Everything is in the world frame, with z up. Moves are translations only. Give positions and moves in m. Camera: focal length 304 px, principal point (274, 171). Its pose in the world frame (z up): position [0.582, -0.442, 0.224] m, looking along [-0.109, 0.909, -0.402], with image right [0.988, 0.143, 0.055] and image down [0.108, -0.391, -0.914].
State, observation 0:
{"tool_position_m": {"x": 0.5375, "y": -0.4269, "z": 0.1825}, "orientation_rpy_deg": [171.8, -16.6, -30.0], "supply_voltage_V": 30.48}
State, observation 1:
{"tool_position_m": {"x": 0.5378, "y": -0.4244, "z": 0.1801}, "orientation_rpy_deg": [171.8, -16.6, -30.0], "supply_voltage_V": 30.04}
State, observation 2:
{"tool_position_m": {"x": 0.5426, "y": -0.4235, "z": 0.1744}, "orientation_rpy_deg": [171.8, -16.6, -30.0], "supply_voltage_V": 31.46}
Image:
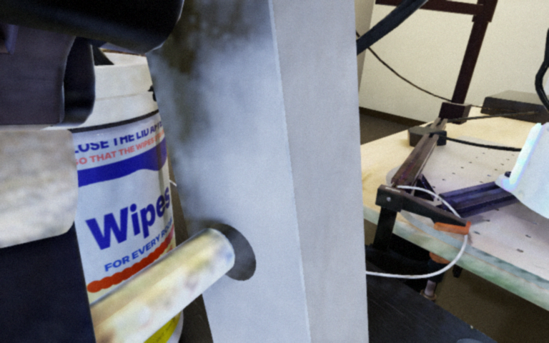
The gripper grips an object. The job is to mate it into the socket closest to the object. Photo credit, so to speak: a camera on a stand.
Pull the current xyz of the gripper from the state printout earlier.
{"x": 0.5426, "y": -0.4235, "z": 0.1744}

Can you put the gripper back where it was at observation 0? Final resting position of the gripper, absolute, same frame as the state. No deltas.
{"x": 0.5375, "y": -0.4269, "z": 0.1825}

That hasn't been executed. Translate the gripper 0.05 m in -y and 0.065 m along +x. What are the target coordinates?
{"x": 0.6076, "y": -0.4735, "z": 0.1744}
